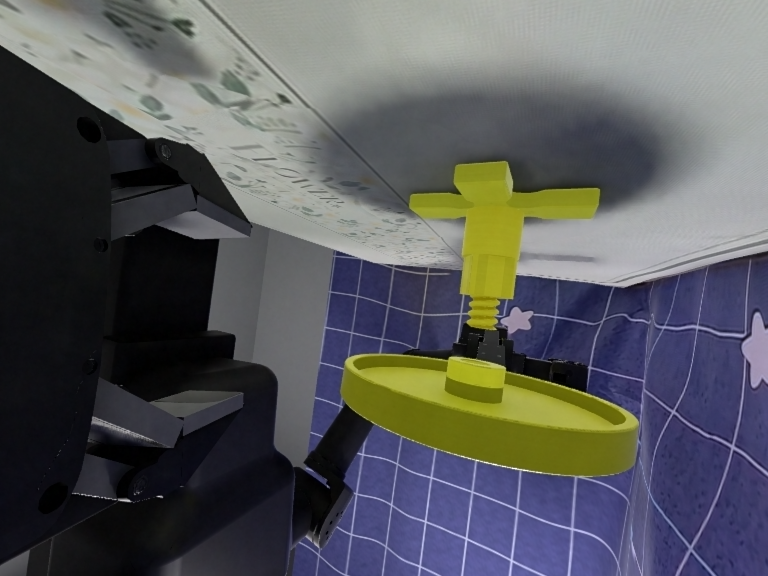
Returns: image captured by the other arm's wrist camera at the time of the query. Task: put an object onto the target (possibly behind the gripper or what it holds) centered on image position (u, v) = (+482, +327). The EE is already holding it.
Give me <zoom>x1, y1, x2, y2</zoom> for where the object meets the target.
<zoom>400, 280, 530, 410</zoom>
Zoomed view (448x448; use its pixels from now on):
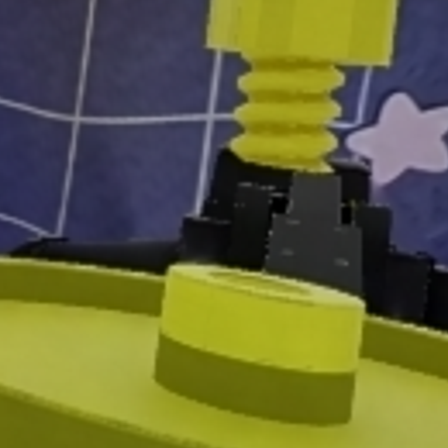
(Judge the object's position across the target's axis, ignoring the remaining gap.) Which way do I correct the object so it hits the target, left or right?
right
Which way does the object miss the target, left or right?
left
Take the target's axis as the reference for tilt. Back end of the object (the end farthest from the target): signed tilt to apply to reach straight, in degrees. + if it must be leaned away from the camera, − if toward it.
3°
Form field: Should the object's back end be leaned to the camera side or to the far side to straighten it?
The back end should be leaned 3° to the far side.
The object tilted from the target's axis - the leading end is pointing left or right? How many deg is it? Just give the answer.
right, 1°
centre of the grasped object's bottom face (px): (264, 283)
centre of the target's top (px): (284, 164)
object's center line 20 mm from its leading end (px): (252, 376)
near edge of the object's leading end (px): (263, 293)
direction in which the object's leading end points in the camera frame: [0.15, -0.99, 0.07]
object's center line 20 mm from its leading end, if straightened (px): (253, 375)
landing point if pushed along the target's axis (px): (278, 164)
